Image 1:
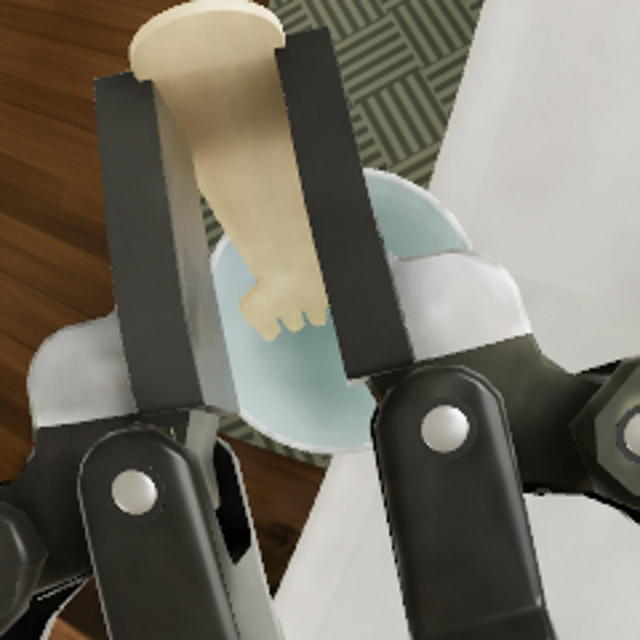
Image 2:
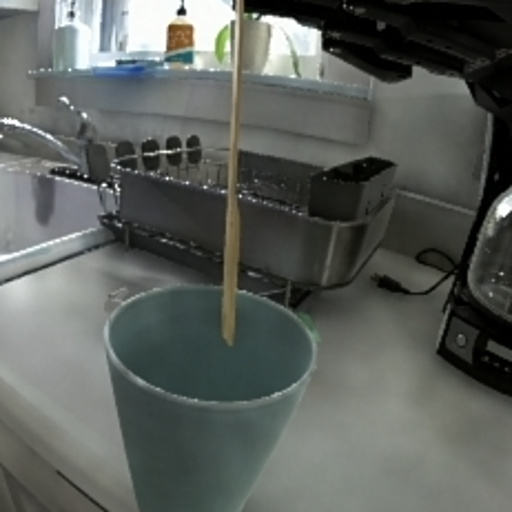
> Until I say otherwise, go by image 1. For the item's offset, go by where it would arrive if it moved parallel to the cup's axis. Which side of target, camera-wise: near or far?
Far.
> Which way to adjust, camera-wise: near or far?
Near.
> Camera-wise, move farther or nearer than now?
Nearer
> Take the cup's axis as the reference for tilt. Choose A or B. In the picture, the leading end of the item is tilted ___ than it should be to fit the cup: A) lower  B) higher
A
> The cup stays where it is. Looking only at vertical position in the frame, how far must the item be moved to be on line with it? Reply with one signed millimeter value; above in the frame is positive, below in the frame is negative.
+8 mm
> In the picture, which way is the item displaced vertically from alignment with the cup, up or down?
Down
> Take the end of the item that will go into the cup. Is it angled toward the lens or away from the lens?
Away from the lens
